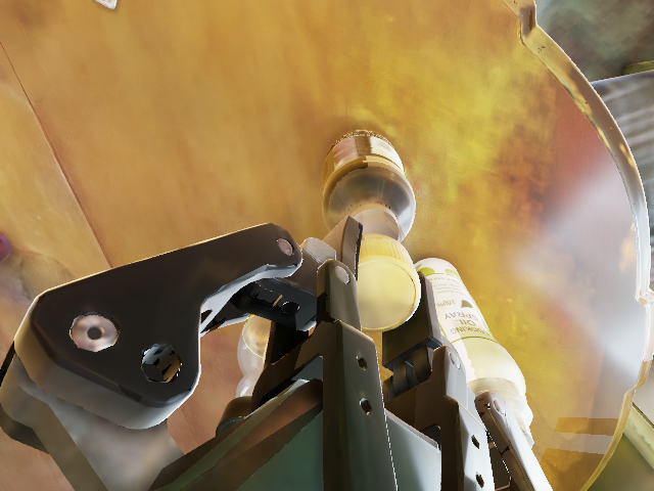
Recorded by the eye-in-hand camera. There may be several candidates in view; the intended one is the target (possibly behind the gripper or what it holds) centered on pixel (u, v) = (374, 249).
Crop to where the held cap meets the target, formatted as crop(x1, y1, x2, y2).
crop(310, 190, 440, 320)
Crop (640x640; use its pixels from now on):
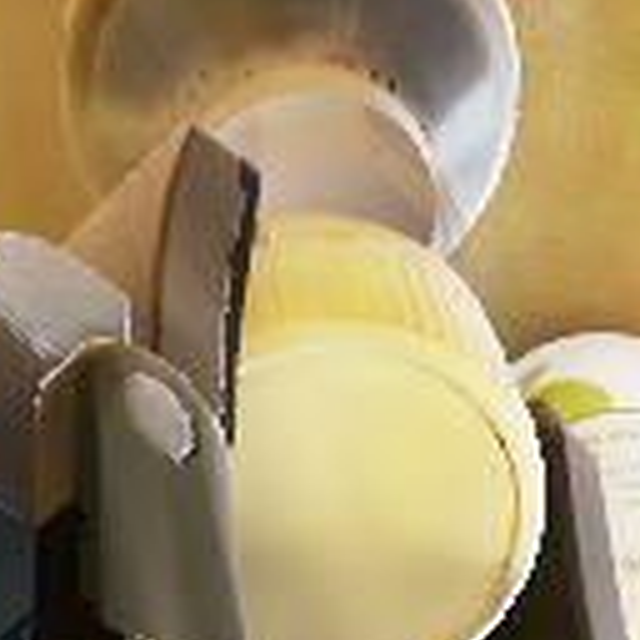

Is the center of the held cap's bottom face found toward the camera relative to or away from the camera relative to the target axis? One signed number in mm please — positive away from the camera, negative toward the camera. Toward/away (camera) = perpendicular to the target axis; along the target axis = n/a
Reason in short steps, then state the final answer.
Leading end at [297, 402], target at [319, 293]
Gap along the axis ≈ 15.2 mm
Pushed straight on, it lands at [287, 326]
Its miss has a component of 27.7 px away from the camera
Scale that way ≈ 10.13 px/mm
Offset = 27.7 / 10.13 = 2.7 mm
=> 2.7

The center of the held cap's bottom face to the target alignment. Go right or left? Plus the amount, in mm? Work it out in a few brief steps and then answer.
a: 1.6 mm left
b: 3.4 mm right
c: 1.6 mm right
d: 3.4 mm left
Leading end at [297, 402], target at [319, 293]
Gap along the axis ≈ 15.2 mm
Pushed straight on, it lands at [287, 326]
Its miss has a component of 37.3 px left
Scale that way ≈ 11.1 px/mm
Offset = 37.3 / 11.1 = 3.4 mm
=> b
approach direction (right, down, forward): [0.05, -0.39, 0.92]
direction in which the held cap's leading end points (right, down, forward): [0.03, -0.38, 0.93]
